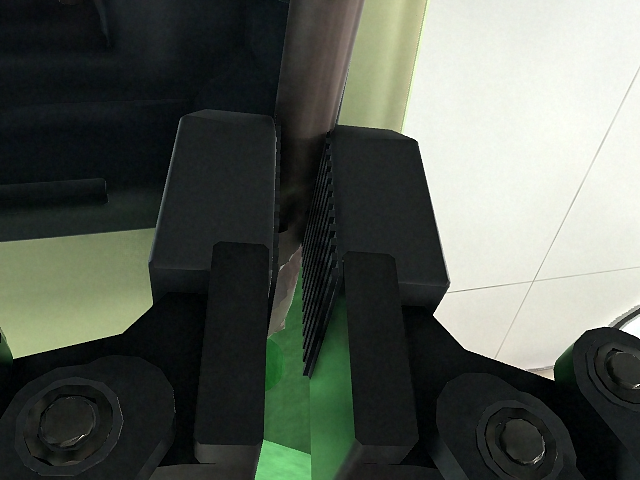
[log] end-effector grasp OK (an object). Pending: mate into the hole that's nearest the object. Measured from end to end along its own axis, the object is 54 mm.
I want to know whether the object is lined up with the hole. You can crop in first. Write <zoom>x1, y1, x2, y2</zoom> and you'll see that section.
<zoom>140, 140, 460, 460</zoom>
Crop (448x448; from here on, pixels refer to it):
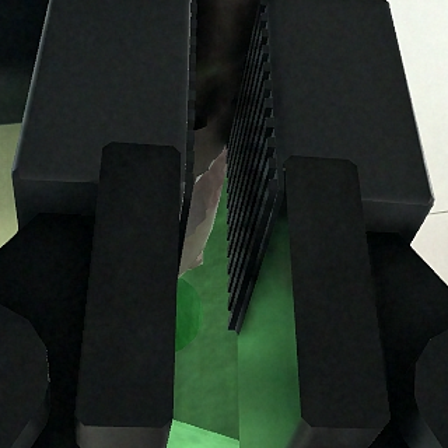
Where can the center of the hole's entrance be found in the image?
[151, 313]
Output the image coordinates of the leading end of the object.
[173, 269]
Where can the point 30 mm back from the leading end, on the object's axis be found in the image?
[213, 58]
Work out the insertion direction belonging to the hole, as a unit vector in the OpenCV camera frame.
[-0.10, 0.70, 0.71]
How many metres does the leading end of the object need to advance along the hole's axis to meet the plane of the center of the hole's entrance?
0.0053 m
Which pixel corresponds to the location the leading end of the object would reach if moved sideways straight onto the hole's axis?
[152, 282]
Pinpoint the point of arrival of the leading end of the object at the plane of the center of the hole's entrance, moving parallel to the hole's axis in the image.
[172, 299]
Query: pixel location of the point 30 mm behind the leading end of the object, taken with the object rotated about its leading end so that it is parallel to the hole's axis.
[187, 31]
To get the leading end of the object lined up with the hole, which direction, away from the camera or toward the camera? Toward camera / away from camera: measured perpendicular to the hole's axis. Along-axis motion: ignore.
Toward
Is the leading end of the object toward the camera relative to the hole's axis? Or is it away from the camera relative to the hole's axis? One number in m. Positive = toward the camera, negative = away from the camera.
-0.0017
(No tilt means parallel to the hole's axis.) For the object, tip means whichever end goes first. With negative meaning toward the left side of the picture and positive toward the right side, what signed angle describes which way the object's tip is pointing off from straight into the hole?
-3.7°
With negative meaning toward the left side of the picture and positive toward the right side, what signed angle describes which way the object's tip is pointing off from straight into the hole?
-3.7°
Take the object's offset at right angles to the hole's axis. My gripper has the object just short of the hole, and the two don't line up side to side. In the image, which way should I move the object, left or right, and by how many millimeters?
Left, 2.0 mm
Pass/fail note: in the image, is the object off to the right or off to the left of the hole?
Off to the right
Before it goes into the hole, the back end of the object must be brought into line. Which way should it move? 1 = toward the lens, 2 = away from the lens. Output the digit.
2
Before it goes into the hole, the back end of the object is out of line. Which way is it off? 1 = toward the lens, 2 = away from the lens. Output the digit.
1
